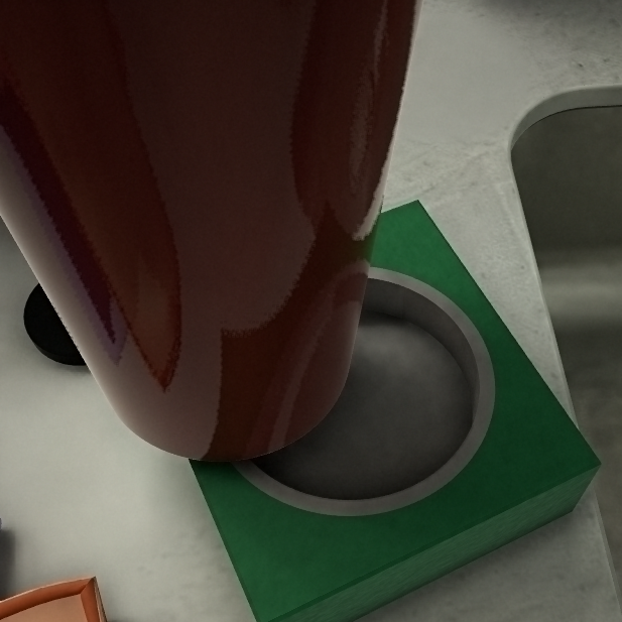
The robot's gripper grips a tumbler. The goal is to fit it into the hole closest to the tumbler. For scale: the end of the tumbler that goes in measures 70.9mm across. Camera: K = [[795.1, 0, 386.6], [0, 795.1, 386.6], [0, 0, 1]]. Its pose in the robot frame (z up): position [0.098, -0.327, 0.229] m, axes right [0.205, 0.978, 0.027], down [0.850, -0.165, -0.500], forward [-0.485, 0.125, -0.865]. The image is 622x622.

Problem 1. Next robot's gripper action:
Swing the tumbler's tail end 4° left, pivoting on its bottom. Move the tumbler 33 mm right and 12 mm towards the camera. Then slide it straight in.
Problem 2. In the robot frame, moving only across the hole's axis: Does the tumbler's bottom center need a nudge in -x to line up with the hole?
No
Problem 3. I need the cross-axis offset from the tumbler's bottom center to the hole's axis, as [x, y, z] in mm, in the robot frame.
[13.0, 32.8, 0.0]
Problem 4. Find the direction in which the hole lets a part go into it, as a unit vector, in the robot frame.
[0.00, 0.00, -1.00]
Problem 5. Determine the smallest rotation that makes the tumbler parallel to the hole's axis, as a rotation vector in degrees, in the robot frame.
[4, 1, 0]
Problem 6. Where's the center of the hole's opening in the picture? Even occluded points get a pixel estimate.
(351, 379)
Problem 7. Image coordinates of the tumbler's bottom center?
(227, 353)
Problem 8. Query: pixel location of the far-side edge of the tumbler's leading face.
(217, 259)
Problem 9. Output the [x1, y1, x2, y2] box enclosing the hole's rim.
[222, 277, 479, 499]
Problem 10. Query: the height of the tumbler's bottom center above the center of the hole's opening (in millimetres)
3 mm
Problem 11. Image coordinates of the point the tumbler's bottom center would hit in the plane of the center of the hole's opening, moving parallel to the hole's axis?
(229, 359)
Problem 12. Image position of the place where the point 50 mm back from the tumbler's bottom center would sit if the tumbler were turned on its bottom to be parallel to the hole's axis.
(195, 235)
